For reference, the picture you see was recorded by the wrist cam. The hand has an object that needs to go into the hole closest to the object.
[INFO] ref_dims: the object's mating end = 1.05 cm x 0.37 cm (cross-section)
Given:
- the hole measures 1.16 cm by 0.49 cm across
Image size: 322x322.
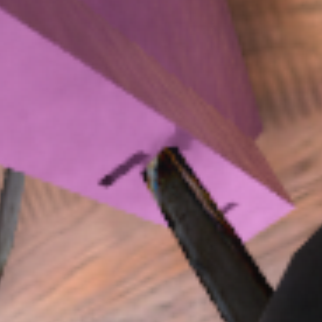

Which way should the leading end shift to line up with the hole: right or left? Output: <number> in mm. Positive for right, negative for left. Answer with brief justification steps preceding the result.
Leading end at [158, 159], hole at [123, 168]
Gap along the axis ≈ 1.3 mm
Pushed straight in, it lands at [155, 154]
Its miss has a component of 34.6 px right
Scale that way ≈ 4.93 px/mm
Offset = 34.6 / 4.93 = 7.0 mm
Answer: -7.0
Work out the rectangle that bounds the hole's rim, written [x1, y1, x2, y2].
[95, 149, 150, 188]
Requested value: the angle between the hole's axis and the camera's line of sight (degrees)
65 degrees
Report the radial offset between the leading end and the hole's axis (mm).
7.3 mm
